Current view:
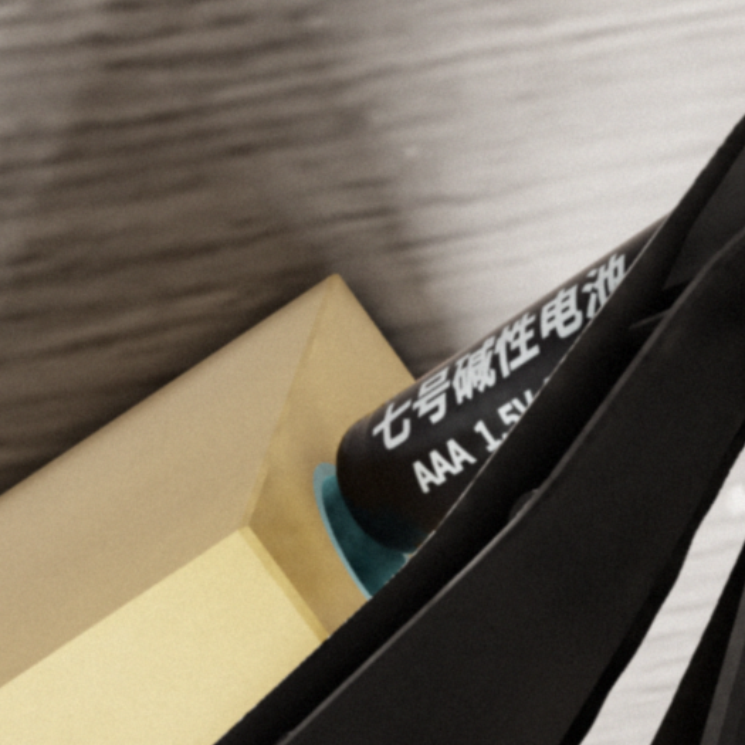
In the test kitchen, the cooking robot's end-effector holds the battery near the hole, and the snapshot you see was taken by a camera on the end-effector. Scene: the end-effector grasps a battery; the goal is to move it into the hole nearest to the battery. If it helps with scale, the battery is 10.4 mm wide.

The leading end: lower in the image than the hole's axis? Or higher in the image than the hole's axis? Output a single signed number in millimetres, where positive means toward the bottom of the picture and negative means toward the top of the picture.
-3.1

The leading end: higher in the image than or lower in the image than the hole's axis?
Higher

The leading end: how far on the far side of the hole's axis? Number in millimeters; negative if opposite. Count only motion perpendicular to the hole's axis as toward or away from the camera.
0.2

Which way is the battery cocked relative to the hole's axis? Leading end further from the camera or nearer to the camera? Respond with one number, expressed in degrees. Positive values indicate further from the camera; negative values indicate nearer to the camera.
26

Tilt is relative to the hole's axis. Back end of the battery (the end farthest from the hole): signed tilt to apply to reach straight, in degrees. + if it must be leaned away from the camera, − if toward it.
26°

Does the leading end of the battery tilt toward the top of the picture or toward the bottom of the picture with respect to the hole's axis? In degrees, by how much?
1 deg up

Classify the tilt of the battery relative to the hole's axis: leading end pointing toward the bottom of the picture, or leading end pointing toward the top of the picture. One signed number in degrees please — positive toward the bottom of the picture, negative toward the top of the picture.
-1

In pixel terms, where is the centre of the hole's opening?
(372, 550)

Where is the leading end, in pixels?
(386, 488)

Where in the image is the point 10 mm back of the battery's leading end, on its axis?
(480, 429)

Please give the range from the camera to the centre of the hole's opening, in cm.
15.6 cm

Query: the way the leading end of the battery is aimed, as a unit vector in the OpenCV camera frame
[-0.71, 0.53, 0.46]

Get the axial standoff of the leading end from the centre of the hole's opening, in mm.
3.1

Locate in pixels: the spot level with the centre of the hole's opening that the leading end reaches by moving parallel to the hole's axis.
(350, 512)

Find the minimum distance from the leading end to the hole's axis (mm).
3.1
